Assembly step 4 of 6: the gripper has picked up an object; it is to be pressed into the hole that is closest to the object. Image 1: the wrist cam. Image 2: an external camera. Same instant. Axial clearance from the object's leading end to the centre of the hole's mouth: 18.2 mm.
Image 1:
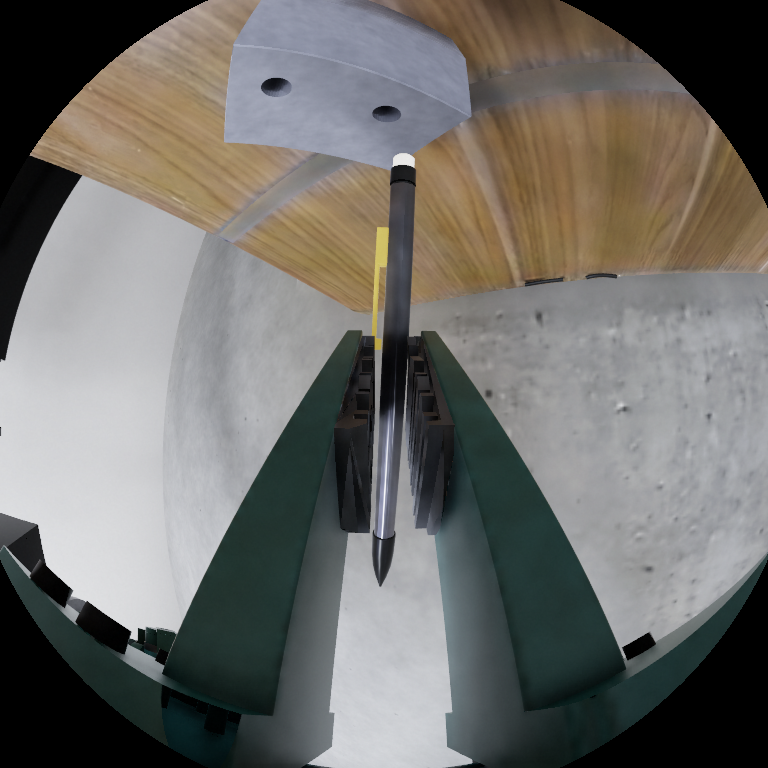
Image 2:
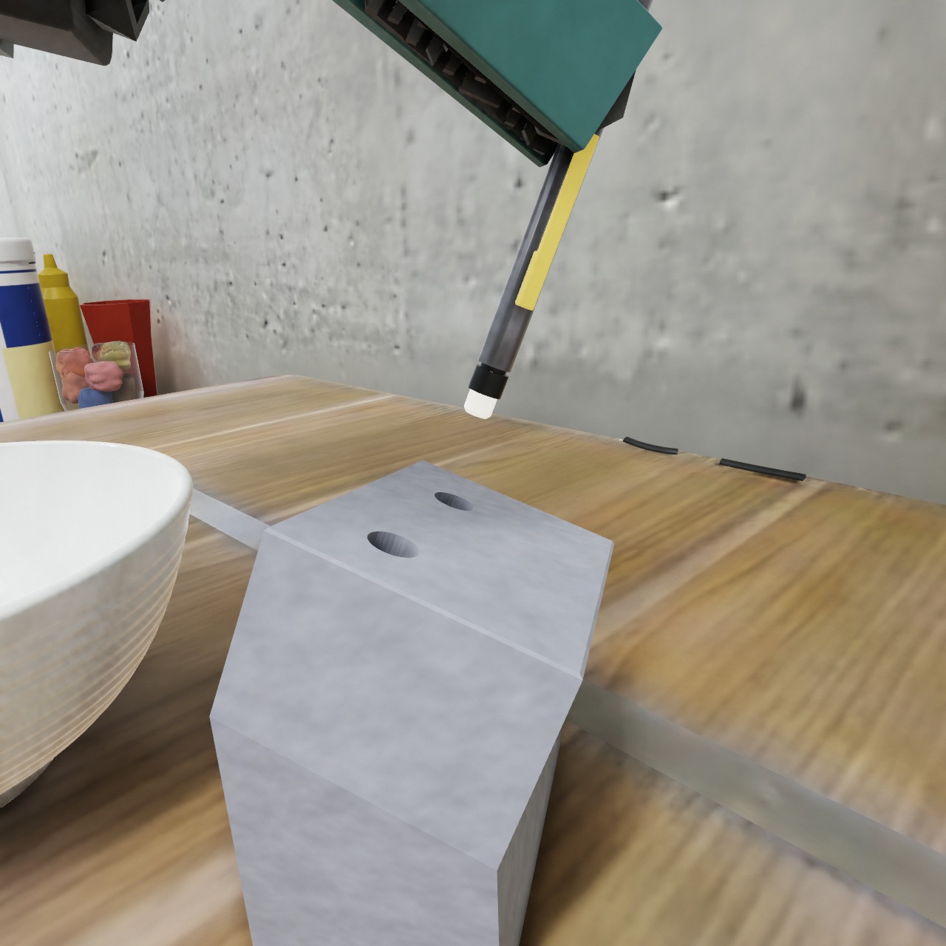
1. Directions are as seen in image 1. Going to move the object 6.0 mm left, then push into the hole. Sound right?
Yes. It's already straight, so go ahead.
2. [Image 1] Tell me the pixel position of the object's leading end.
(403, 157)
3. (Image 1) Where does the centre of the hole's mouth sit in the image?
(386, 114)
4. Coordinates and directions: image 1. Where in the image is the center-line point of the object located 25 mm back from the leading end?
(400, 231)
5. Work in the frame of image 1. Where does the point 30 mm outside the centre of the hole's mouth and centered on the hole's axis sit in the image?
(381, 189)
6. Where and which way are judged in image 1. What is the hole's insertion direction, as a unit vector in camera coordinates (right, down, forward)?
[0.06, -0.98, -0.20]
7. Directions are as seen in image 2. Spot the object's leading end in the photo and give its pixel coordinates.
(476, 414)
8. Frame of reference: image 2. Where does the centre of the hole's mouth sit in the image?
(454, 501)
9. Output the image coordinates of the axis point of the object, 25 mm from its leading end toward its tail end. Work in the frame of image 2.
(518, 302)
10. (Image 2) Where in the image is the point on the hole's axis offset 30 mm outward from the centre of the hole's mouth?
(503, 368)
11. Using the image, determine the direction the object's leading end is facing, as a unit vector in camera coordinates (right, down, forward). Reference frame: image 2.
[-0.35, 0.91, 0.23]
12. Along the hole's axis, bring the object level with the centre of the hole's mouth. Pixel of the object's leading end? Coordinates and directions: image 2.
(448, 491)
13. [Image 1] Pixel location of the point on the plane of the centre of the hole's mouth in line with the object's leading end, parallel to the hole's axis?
(405, 114)
